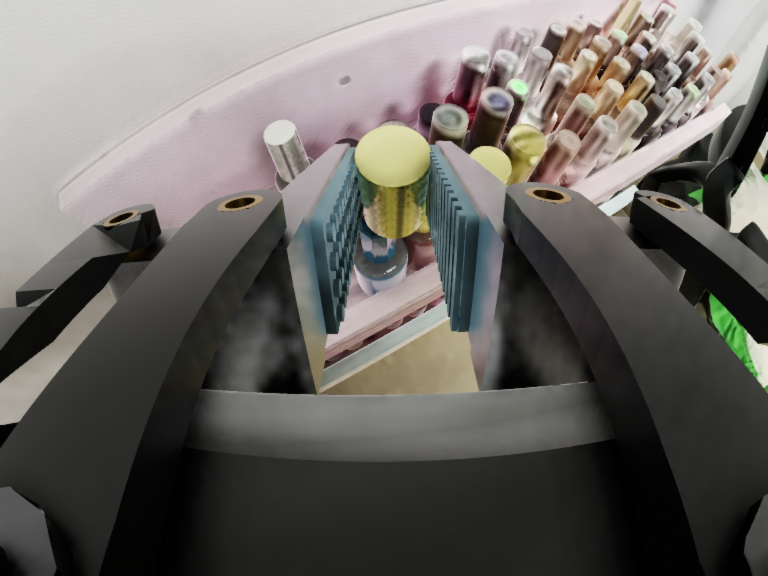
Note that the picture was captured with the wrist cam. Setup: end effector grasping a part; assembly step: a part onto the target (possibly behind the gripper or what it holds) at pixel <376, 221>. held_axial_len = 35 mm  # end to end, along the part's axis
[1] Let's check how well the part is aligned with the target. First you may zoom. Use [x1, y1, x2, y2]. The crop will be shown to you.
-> [300, 110, 510, 320]
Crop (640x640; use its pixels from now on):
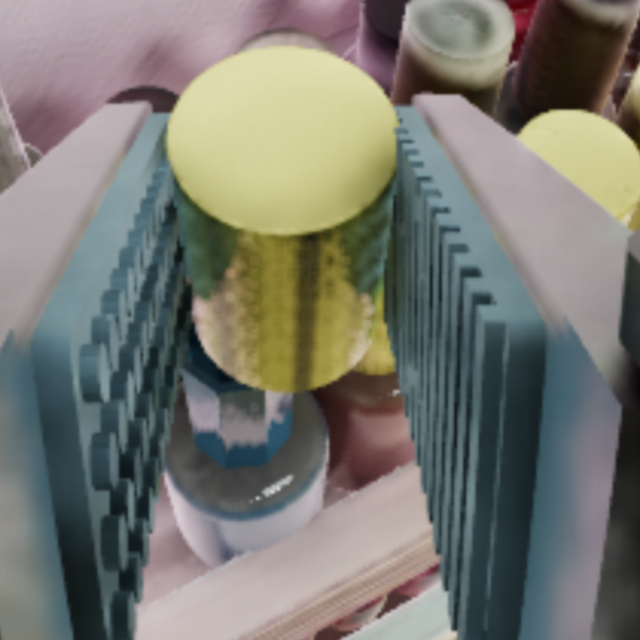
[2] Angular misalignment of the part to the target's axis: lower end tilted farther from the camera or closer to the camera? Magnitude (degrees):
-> 1° farther
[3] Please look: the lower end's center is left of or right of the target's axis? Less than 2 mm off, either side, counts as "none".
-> right
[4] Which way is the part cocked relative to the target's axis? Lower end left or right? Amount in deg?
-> 1° right
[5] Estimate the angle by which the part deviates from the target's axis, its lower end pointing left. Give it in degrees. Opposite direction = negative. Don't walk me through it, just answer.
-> -1
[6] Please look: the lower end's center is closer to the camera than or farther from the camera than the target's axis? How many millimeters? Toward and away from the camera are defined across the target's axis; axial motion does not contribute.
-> 6.8 mm closer
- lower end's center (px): (286, 308)
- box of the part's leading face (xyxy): [194, 229, 378, 393]
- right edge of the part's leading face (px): (378, 305)
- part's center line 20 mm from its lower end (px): (284, 220)
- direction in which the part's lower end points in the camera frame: [0.03, 0.25, 0.97]
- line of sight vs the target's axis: 25°
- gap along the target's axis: 22.2 mm
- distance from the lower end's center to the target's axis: 9.4 mm
